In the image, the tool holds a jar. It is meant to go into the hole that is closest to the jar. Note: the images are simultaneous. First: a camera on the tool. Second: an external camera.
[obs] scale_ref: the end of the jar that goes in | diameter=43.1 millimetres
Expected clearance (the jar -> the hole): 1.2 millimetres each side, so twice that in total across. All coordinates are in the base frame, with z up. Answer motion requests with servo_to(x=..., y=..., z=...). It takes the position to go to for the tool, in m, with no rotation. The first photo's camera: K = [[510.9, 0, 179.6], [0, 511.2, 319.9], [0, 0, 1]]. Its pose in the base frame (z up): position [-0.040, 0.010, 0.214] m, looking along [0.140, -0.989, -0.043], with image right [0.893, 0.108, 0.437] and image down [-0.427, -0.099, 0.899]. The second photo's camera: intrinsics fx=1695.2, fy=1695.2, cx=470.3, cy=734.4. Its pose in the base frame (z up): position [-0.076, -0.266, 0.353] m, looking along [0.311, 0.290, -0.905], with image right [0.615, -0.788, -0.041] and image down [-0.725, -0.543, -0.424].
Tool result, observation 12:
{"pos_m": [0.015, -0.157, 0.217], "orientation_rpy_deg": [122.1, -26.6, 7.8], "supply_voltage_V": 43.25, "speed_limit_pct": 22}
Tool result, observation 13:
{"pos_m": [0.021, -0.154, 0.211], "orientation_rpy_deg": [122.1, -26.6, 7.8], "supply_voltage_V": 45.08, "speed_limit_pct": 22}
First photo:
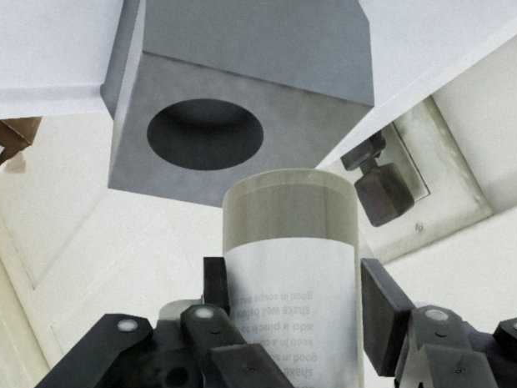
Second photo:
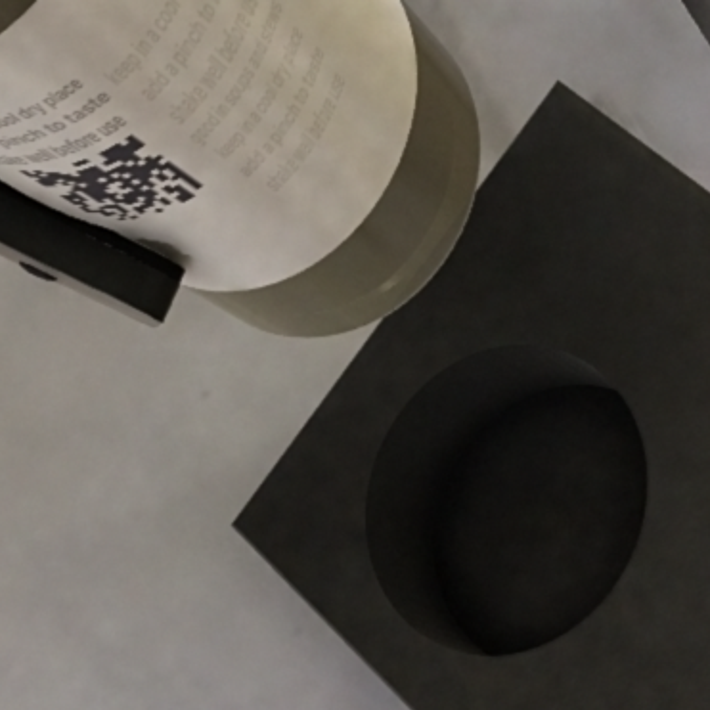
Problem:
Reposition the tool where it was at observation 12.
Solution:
servo_to(x=0.015, y=-0.157, z=0.217)
